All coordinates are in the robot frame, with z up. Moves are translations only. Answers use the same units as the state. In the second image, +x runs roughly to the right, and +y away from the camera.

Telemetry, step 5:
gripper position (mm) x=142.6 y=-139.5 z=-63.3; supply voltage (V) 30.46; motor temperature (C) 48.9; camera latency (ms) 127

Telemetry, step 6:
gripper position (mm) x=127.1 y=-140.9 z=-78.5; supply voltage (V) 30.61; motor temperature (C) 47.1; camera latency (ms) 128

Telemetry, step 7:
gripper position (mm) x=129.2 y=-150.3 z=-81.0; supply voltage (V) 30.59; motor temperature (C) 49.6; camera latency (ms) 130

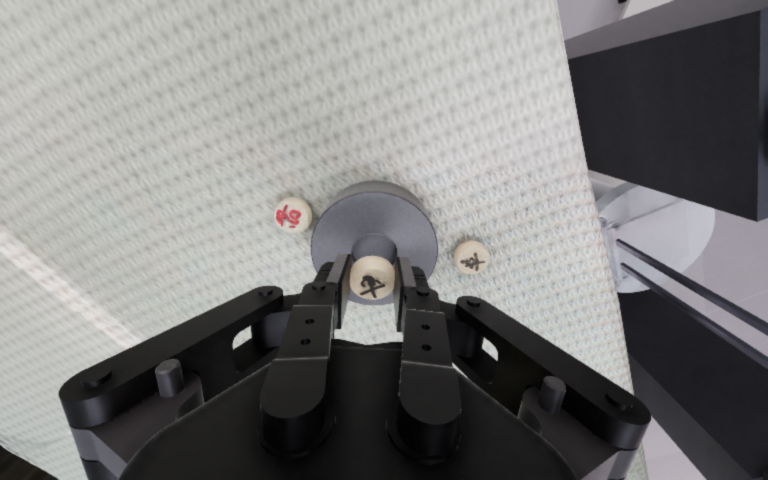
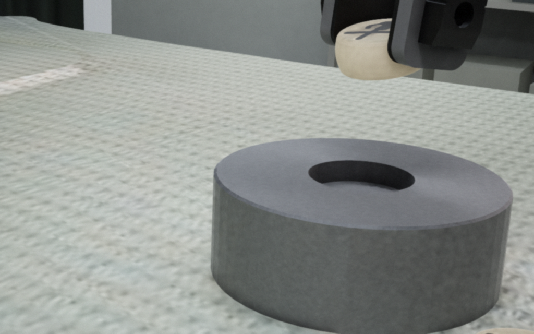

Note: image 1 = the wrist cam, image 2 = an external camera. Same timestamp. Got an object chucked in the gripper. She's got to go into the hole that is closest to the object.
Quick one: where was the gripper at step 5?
x=142.6 y=-139.5 z=-63.3

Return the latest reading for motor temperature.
49.6 C

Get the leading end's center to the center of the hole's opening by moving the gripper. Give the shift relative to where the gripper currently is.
x=-4.0 y=-2.3 z=-30.3
